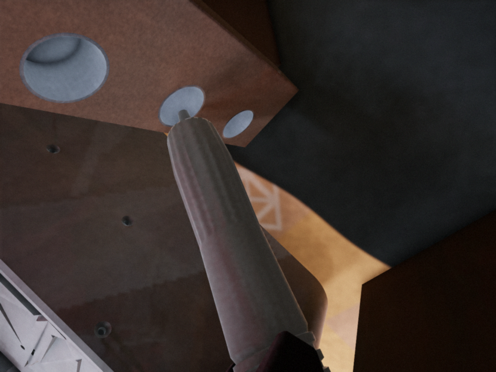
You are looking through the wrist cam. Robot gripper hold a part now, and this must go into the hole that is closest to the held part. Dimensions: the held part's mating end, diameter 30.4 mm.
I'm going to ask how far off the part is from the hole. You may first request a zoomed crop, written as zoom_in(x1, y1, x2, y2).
zoom_in(150, 40, 350, 240)
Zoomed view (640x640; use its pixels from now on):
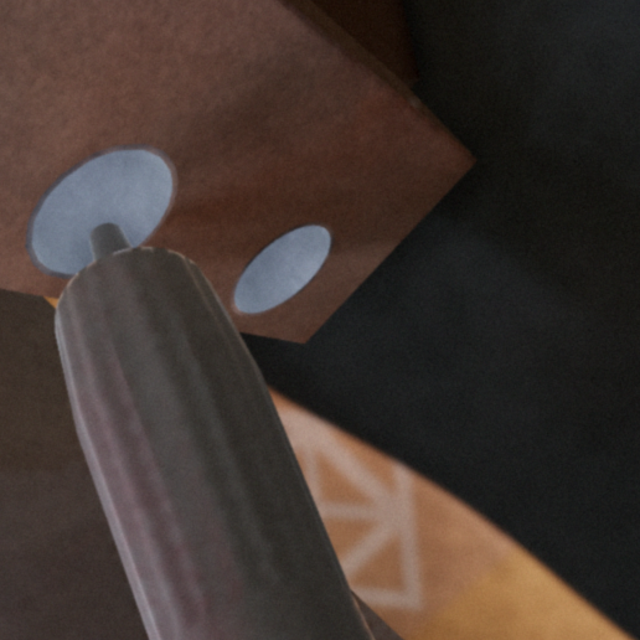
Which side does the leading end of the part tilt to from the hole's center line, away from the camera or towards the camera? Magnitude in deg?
16 degrees away
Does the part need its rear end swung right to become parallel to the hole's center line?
yes
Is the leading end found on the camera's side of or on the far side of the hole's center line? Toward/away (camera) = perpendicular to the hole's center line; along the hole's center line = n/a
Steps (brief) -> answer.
Leading end at [106, 237], hole at [104, 214]
Gap along the axis ≈ 5.2 mm
Pushed straight in, it lands at [93, 219]
Its miss has a component of 2.7 px towards the camera
Scale that way ≈ 3.09 px/mm
Offset = 2.7 / 3.09 = 0.9 mm
So: camera's side
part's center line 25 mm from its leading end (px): [139, 324]
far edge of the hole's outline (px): [131, 251]
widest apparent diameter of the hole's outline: 160 px
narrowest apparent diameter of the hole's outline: 98 px
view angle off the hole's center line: 54 degrees
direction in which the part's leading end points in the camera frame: [-0.36, -0.77, 0.53]
